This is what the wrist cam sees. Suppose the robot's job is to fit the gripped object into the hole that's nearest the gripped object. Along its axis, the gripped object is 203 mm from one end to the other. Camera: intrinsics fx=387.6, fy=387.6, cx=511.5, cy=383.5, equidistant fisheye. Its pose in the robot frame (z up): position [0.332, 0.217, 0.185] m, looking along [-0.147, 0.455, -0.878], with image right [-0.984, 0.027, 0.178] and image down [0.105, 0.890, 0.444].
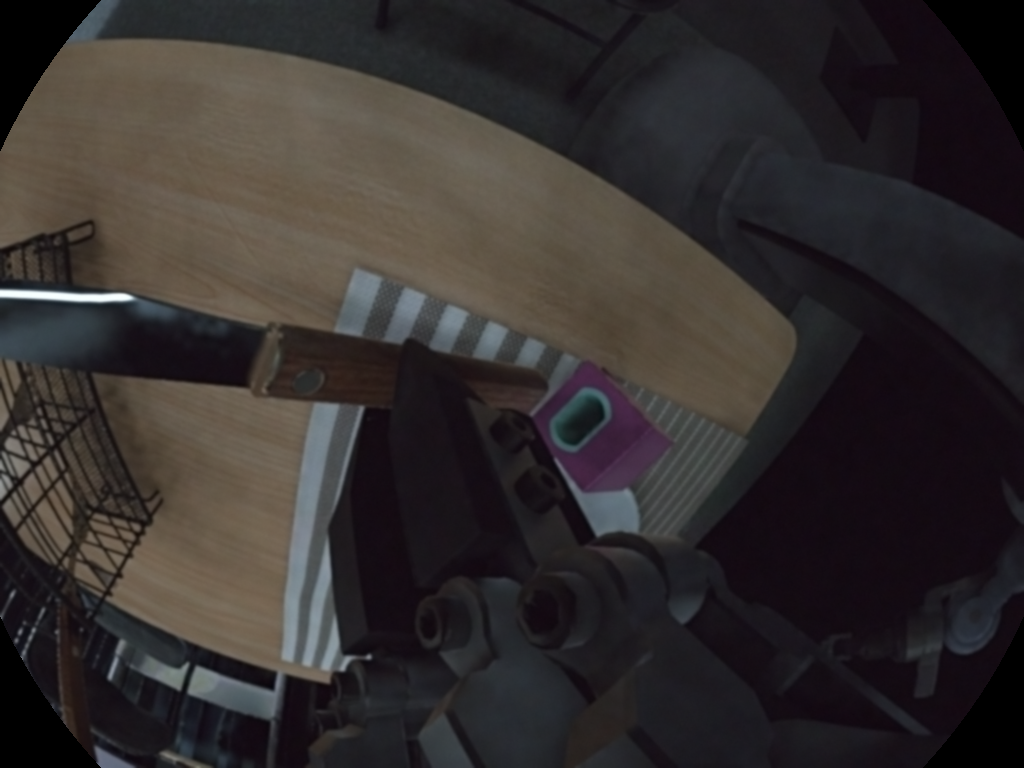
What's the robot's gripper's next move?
Swing the gripped object's back end 8.1° up in the image and 4.1° away from the camera, pivoting on its leading end. Move the gripped object 0.0015 m down in the image and 0.0188 m toward the camera. Then push it straight in.
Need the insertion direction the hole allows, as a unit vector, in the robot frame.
[-0.61, 0.60, -0.52]
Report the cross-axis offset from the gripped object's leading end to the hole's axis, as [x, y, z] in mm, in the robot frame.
[-11.0, 2.2, 15.2]
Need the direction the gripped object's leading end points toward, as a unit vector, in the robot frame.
[-0.62, 0.47, -0.62]
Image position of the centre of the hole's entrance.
(579, 419)
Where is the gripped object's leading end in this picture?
(529, 393)
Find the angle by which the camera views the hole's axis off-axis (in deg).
23.6°
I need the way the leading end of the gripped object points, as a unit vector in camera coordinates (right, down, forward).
[0.52, 0.08, 0.85]
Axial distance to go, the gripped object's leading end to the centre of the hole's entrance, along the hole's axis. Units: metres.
0.0089 m
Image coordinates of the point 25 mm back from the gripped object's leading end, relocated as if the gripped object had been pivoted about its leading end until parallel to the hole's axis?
(491, 375)
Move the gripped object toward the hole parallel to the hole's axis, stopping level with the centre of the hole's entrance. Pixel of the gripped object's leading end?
(540, 398)
